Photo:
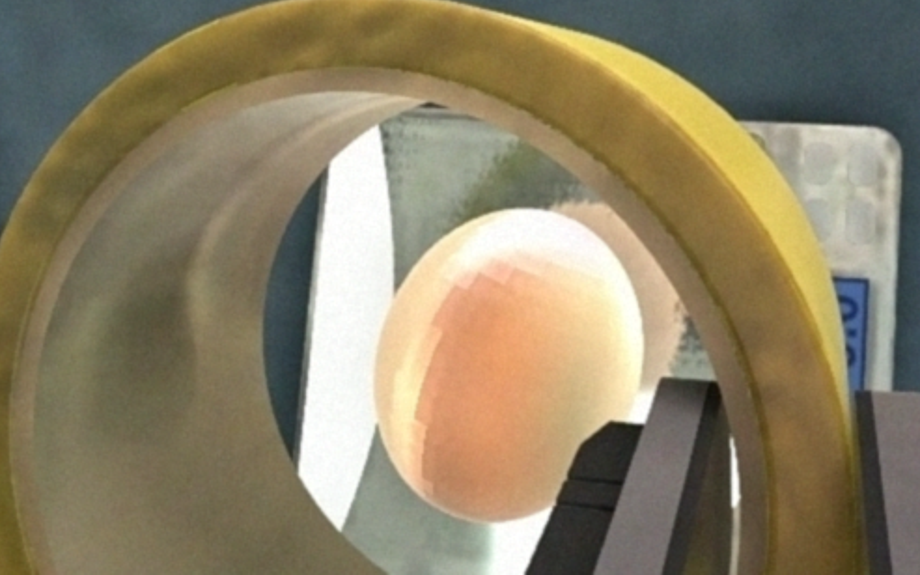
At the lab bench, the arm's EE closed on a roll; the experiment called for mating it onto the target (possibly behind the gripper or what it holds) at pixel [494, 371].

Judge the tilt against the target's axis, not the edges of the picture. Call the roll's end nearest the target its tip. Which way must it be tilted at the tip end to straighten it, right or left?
left
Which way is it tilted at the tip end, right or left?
right
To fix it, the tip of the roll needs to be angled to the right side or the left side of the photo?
It needs to be angled to the left side.
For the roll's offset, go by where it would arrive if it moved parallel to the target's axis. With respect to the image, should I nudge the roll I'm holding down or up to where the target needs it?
down
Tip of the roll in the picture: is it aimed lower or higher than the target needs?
higher
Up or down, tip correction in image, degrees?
Down 8°
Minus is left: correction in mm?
-2.4 mm
